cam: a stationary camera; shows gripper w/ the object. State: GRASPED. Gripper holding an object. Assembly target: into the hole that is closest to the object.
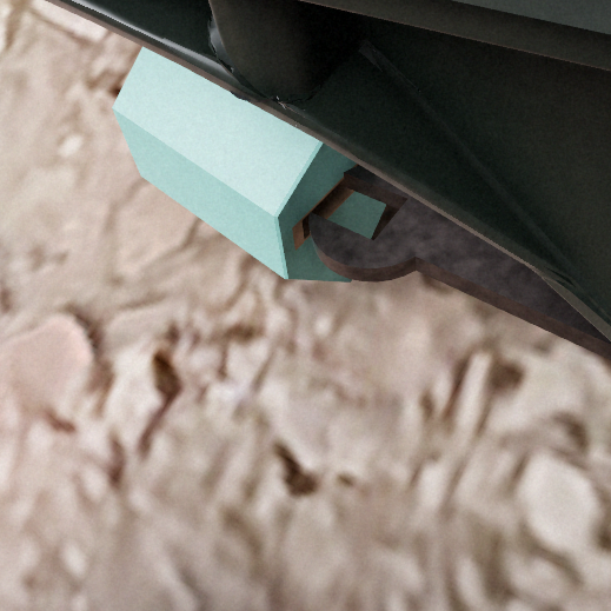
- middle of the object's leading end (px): (328, 199)
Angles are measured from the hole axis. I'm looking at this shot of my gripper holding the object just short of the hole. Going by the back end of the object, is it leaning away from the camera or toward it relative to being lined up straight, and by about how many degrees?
Toward the camera, 3°
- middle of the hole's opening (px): (348, 184)
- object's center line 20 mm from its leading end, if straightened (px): (420, 256)
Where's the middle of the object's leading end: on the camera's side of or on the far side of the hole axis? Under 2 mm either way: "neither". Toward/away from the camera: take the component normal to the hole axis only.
camera's side
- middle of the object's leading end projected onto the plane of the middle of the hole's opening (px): (325, 197)
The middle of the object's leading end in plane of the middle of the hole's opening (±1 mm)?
yes
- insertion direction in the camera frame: [-0.68, -0.58, 0.45]
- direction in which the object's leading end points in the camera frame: [-0.71, -0.47, 0.53]
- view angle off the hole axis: 66°
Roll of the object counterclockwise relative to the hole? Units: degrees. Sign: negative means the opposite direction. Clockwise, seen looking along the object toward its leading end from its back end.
0
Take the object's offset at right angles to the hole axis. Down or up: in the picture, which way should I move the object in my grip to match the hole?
up
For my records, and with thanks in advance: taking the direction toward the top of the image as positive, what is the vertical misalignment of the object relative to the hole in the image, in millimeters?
-4 mm
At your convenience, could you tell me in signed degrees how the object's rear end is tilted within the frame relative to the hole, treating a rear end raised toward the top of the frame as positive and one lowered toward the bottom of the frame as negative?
+7°
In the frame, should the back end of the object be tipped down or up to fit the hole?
down
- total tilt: 8°
